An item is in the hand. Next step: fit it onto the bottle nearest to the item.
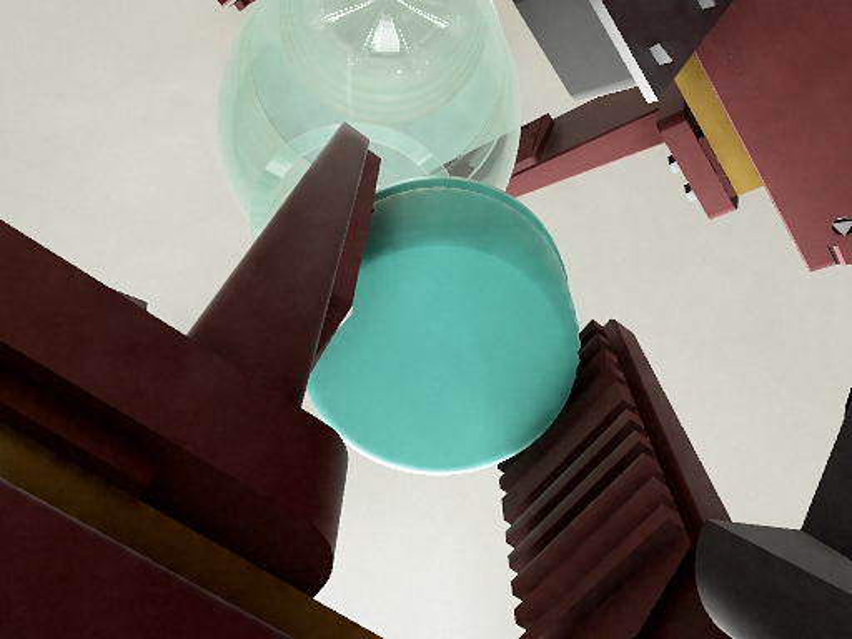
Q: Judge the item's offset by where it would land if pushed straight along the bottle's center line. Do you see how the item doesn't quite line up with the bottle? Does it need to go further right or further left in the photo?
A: It needs to go further left.
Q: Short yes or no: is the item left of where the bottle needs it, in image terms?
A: No
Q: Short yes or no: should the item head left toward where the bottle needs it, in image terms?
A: Yes
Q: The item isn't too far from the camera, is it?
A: No, it isn't.
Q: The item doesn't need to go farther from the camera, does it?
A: Yes, it does.
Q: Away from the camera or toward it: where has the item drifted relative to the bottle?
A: Toward it
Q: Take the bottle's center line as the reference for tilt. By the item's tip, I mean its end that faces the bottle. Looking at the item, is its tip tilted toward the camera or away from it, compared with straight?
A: away
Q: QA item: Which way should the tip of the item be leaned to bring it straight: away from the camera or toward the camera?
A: The tip should be leaned 5° toward the camera.
